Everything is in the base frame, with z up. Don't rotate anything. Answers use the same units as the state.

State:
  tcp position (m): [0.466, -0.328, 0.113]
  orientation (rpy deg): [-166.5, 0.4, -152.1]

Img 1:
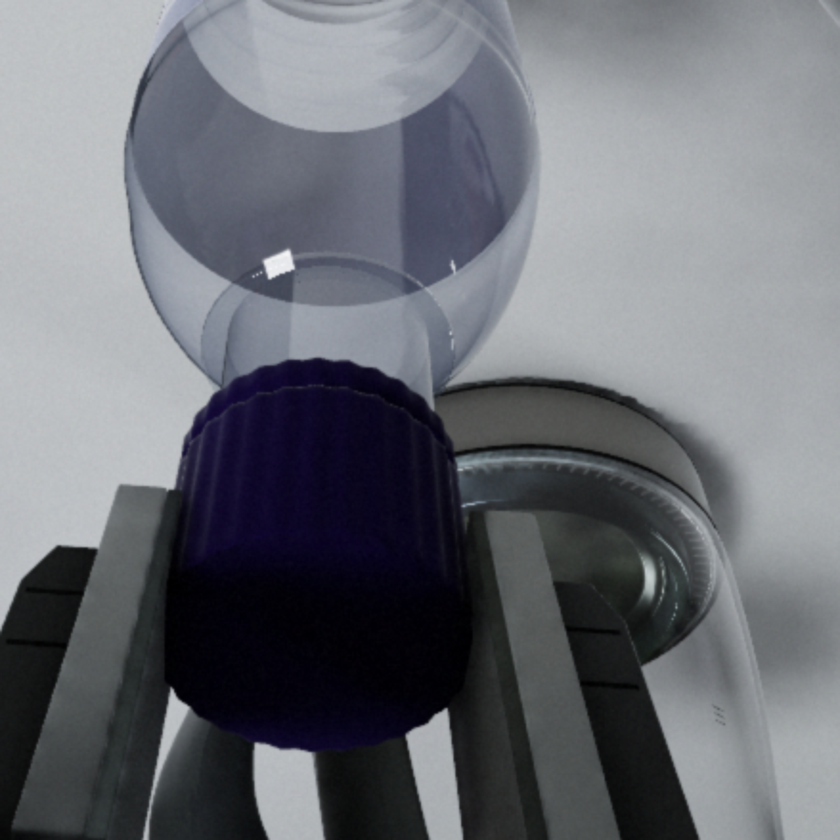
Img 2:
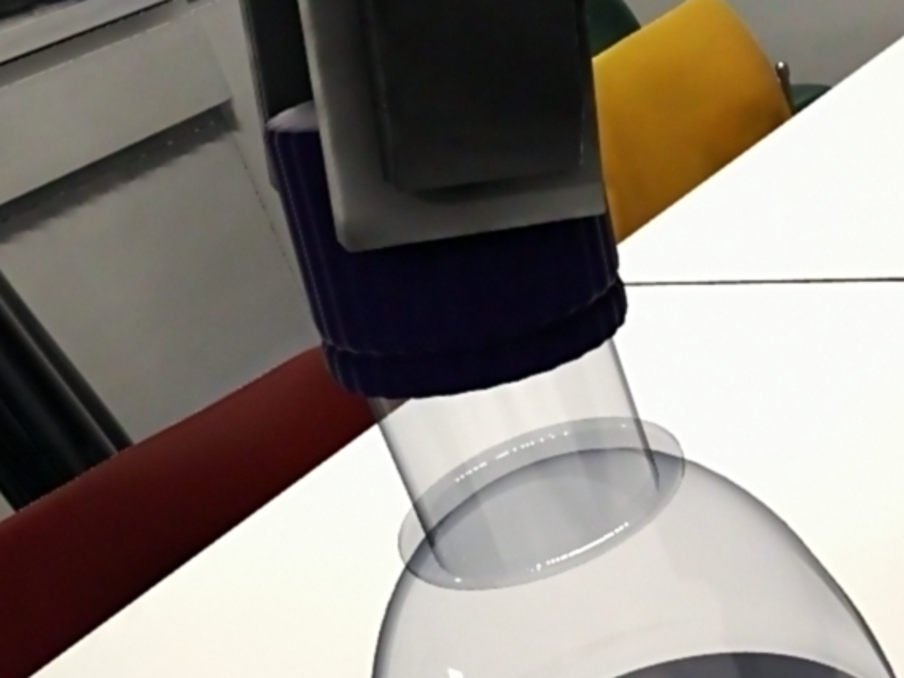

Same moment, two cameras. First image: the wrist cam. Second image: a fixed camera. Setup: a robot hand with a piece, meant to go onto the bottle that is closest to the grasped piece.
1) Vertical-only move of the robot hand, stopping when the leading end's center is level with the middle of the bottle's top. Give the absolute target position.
[0.466, -0.328, 0.096]
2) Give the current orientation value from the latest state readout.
[-166.5, 0.4, -152.1]
